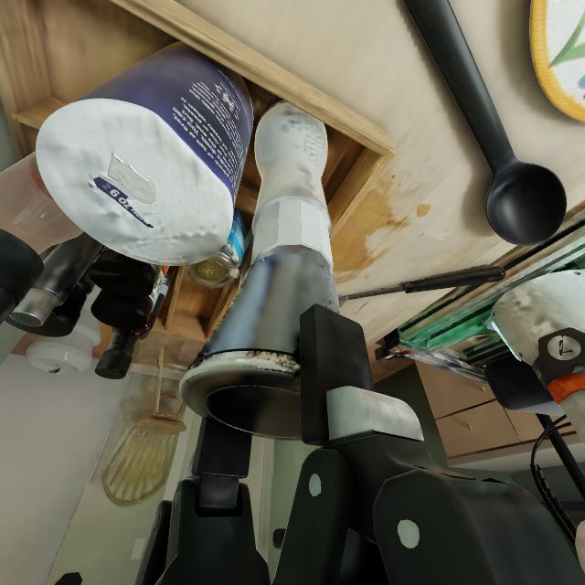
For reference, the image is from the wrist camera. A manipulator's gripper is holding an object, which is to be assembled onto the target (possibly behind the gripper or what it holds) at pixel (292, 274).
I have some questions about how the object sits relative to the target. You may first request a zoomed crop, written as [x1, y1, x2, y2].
[80, 210, 370, 500]
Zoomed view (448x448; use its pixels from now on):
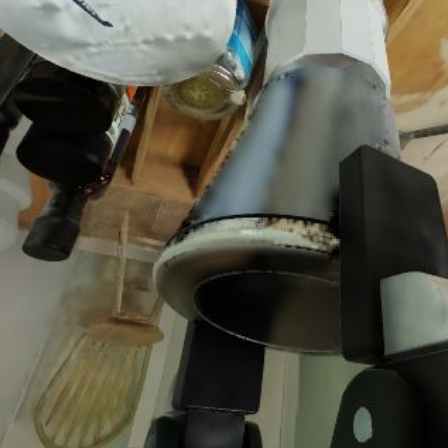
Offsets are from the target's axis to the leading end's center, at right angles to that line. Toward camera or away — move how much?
6.4 mm toward the camera.
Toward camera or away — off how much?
6.4 mm away from the camera.
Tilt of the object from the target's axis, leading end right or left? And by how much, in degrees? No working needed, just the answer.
6.6° right
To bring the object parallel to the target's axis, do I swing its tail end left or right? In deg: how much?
6.6° right
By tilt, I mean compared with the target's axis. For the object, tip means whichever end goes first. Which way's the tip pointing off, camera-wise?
Away from the camera.
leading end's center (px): [324, 124]
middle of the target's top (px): [327, 98]
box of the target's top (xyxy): [264, 50, 389, 137]
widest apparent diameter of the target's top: 125 px
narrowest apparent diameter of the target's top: 87 px
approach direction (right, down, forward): [-0.01, -0.77, 0.64]
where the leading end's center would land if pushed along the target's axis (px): [323, 112]
